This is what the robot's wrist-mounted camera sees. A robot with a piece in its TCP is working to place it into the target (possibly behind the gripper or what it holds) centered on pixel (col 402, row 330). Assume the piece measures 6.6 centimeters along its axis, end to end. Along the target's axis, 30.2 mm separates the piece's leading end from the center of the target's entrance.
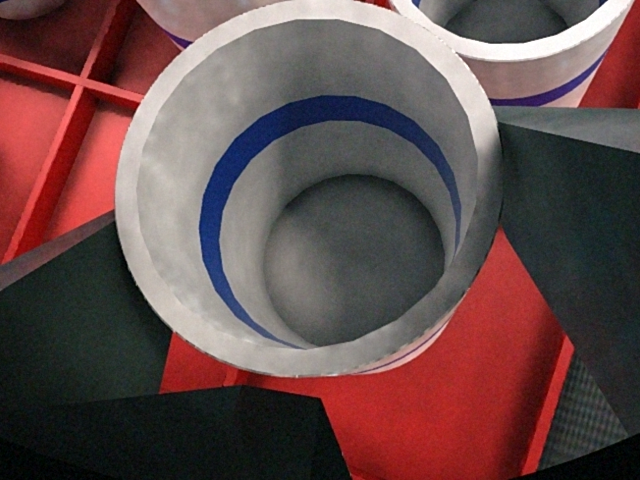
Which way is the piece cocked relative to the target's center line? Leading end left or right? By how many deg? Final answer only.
Left, 2.7 degrees
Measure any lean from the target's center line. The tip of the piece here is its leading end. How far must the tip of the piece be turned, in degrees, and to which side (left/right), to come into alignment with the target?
2.7 degrees, right
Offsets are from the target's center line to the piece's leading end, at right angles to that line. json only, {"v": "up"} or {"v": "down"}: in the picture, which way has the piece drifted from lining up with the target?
{"v": "up"}
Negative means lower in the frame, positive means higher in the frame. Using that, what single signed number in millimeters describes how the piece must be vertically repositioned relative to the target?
-10.5 mm
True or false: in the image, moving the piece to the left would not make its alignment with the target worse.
False
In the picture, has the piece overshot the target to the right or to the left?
It has overshot to the left.
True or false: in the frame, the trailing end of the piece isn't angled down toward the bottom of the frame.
True
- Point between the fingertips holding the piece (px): (320, 187)
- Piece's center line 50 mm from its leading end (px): (321, 208)
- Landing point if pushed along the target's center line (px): (377, 290)
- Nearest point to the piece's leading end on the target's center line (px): (387, 319)
